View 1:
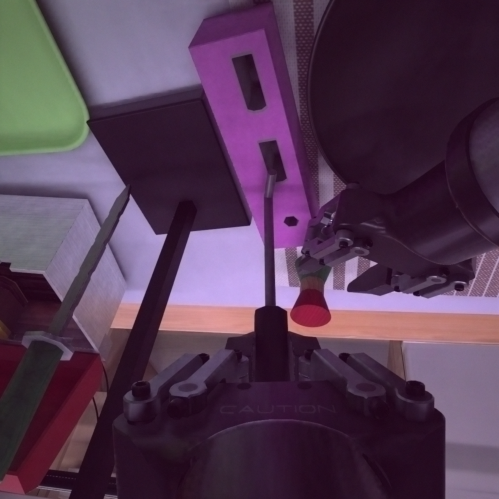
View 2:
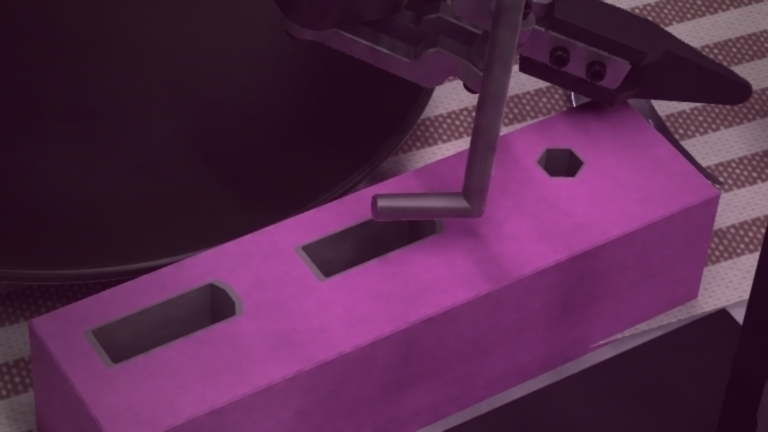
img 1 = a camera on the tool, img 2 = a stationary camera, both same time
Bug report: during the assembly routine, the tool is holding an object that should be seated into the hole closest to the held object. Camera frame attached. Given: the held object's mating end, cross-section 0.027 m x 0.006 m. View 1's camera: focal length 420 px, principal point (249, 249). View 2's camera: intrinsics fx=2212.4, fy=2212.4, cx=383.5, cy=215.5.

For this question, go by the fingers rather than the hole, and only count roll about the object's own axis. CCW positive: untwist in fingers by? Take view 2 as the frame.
+6°

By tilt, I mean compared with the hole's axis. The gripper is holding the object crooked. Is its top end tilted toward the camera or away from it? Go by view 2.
away

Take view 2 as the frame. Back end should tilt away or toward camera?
toward

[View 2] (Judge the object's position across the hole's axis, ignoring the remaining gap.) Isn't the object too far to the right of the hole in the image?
Yes

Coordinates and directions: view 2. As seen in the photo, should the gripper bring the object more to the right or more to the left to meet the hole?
It should bring it more to the left.

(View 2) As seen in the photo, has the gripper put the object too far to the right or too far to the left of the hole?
It has put it too far to the right.

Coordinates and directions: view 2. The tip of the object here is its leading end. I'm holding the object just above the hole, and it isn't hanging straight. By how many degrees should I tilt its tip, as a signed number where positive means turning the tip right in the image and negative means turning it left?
3°

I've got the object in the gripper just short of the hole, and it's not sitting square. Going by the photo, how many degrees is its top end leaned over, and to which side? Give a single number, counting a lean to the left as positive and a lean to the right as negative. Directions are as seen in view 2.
-3°

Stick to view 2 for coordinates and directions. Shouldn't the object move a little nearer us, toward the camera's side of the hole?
Yes

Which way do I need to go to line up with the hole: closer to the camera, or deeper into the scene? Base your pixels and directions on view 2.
Closer to the camera.

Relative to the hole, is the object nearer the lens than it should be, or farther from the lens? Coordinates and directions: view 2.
Farther

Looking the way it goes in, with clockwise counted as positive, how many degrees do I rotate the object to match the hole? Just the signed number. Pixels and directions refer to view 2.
-21
